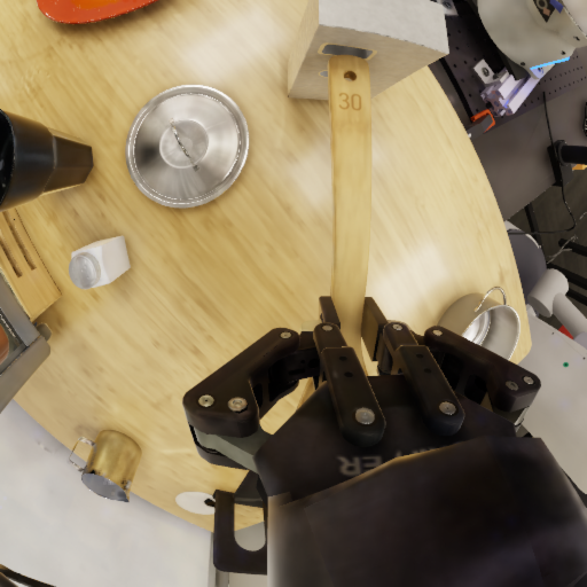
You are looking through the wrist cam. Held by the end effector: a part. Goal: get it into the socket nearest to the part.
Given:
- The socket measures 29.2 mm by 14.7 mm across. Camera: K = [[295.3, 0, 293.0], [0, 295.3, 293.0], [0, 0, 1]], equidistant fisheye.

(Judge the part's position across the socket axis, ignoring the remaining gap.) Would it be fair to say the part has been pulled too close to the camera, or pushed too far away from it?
pushed
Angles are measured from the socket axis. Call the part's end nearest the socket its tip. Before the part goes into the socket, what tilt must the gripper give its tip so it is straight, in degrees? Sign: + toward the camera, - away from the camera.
+8°
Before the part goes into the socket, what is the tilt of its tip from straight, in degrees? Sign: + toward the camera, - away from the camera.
-8°
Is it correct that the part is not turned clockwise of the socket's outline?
Yes
